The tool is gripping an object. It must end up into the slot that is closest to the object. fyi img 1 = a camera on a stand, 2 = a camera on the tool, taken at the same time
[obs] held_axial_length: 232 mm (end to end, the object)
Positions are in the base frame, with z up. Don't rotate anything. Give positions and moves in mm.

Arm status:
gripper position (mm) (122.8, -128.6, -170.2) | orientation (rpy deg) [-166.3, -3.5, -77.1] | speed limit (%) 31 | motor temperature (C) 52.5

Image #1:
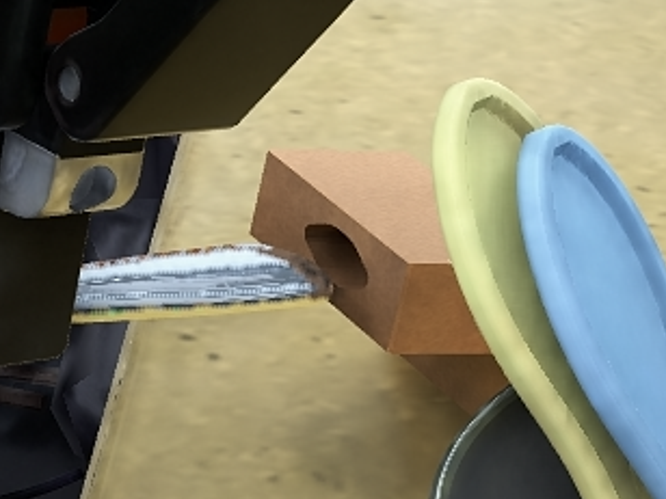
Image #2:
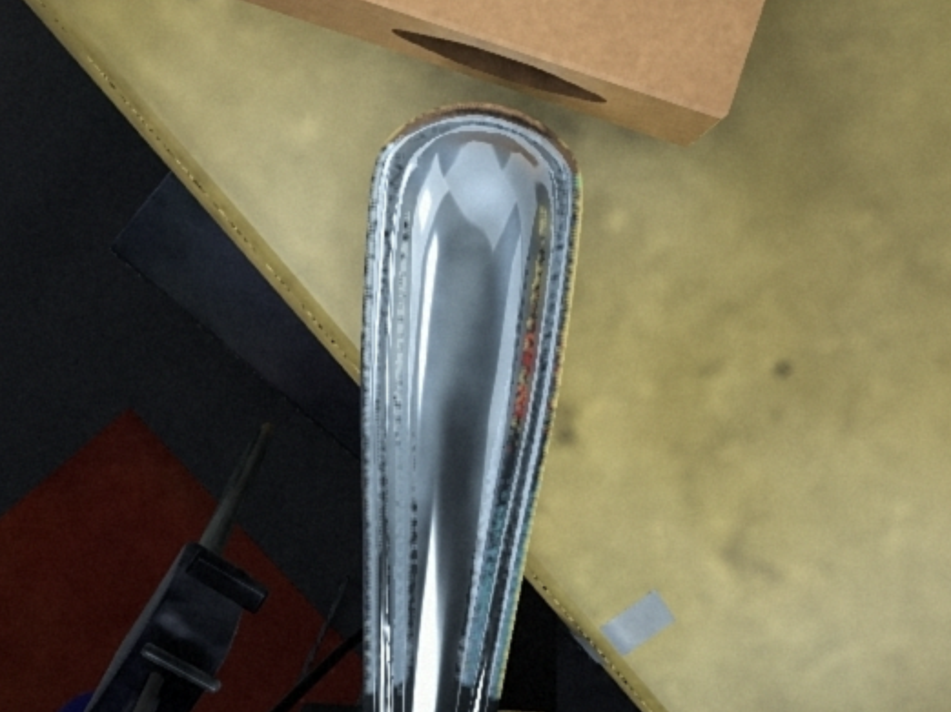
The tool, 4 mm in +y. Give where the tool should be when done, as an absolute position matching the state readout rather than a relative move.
(122.8, -124.6, -170.2)
